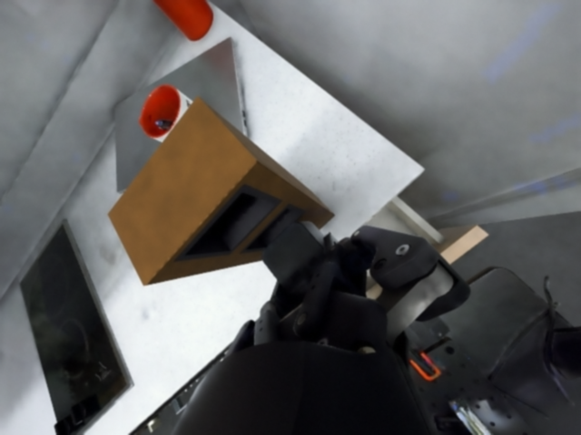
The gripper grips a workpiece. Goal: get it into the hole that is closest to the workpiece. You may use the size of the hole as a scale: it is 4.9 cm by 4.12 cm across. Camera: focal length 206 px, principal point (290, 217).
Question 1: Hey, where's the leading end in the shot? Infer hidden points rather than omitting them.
(284, 234)

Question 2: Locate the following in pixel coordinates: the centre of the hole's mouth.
(275, 230)

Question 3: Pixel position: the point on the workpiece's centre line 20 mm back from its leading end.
(298, 251)

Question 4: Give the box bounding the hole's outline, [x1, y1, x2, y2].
[245, 208, 302, 249]

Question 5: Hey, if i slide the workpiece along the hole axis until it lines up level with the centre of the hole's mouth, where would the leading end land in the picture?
(280, 229)

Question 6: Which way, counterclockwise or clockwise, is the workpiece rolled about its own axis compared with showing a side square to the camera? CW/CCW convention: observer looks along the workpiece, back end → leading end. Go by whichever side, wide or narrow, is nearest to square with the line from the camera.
counterclockwise

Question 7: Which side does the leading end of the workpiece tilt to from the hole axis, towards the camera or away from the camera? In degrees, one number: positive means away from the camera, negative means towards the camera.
-4

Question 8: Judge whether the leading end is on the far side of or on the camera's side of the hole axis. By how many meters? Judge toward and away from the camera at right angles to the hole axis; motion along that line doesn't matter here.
Unclear from this view: probably between 0.0020 m to the camera's side and 0.0110 m to the far side. I'd look again from closer, or from another side.

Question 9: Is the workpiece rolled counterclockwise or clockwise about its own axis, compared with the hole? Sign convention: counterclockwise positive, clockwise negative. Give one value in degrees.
2

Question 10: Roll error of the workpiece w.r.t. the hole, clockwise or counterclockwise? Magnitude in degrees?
2° counterclockwise
